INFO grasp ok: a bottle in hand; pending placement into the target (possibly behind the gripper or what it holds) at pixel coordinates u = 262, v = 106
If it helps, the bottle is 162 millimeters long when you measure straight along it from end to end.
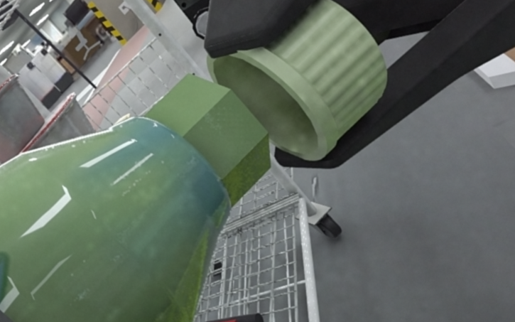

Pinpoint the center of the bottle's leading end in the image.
(219, 126)
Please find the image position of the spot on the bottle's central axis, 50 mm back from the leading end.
(47, 298)
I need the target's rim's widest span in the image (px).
135 px
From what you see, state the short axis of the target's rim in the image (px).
49 px
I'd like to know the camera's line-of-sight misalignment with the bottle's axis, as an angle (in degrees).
63.6°
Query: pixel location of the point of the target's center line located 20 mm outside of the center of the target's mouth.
(194, 175)
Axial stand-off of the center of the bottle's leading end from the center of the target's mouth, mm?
9.6 mm
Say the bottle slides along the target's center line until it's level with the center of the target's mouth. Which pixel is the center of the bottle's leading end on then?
(252, 92)
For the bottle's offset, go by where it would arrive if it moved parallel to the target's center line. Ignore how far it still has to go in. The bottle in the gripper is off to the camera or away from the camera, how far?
To the camera, 2.0 mm.
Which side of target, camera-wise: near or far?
Near.
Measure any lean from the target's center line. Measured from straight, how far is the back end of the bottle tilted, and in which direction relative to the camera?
13.2°, toward the camera
